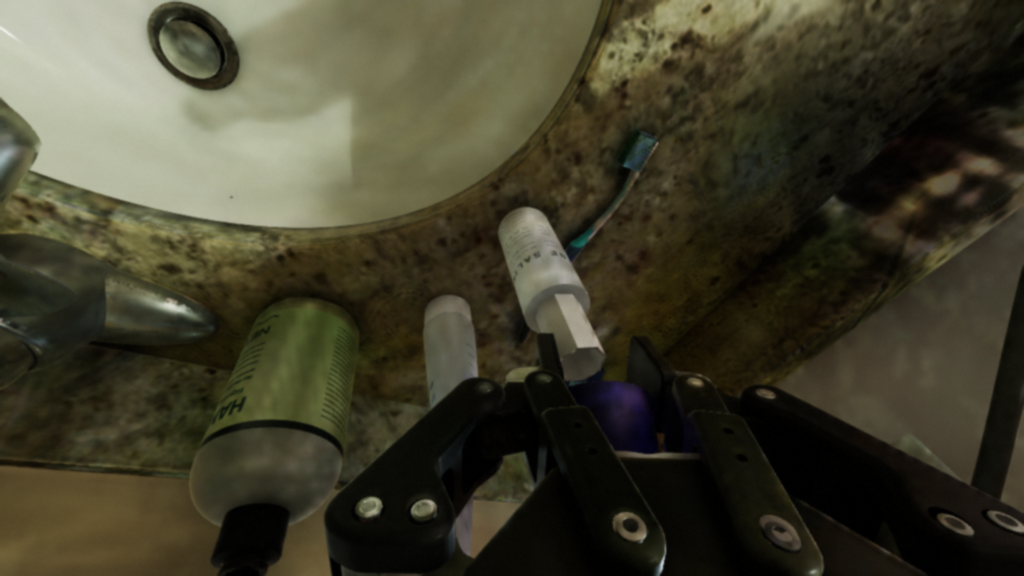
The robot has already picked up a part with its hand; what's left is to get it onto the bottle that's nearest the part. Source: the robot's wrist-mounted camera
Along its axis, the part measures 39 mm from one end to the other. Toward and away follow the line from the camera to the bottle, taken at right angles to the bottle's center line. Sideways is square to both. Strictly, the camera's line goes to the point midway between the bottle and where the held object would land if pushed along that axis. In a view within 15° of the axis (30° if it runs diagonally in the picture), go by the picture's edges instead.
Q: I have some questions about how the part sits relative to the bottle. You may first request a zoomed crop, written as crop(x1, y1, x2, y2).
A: crop(470, 260, 680, 470)
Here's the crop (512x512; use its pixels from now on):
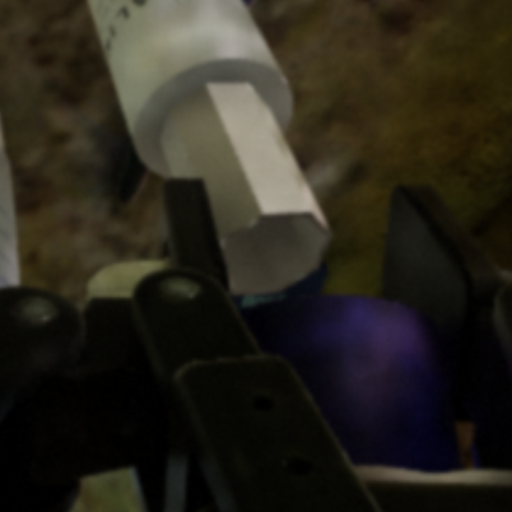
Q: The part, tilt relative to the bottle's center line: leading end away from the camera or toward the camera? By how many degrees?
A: 9° toward
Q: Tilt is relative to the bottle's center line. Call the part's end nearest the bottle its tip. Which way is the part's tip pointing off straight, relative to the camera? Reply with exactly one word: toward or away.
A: toward
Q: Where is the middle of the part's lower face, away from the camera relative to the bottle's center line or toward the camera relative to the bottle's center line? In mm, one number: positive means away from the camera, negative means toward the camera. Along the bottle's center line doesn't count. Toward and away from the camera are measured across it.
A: -12.4
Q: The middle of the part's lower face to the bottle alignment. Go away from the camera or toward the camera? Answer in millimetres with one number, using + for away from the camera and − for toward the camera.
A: 12.4
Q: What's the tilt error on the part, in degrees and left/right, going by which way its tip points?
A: 17° right
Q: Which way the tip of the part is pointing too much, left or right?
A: It points too much to the right.
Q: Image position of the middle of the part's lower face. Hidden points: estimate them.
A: [318, 340]
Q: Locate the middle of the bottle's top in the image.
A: [271, 255]
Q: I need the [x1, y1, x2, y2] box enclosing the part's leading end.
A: [202, 292, 439, 379]
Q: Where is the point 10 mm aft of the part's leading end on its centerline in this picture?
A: [325, 406]
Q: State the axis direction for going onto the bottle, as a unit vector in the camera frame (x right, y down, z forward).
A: [-0.20, -0.62, 0.76]
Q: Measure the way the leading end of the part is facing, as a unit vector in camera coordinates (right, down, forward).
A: [0.03, -0.80, 0.60]
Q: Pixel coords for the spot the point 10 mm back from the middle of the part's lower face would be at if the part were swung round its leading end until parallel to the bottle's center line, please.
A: [344, 397]
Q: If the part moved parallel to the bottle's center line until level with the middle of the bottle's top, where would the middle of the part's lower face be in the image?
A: [262, 212]
